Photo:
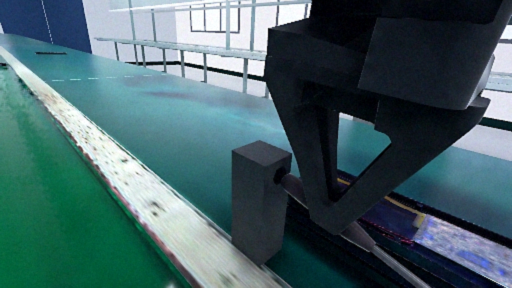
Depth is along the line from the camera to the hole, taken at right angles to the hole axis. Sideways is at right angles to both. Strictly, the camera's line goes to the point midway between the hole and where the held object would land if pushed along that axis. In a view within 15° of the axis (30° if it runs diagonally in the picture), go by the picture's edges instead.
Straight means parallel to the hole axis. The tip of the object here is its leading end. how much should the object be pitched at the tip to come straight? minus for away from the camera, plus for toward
-8°

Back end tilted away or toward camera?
away

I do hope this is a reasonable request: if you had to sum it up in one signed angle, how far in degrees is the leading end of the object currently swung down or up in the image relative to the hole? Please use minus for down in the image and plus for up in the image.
+11°
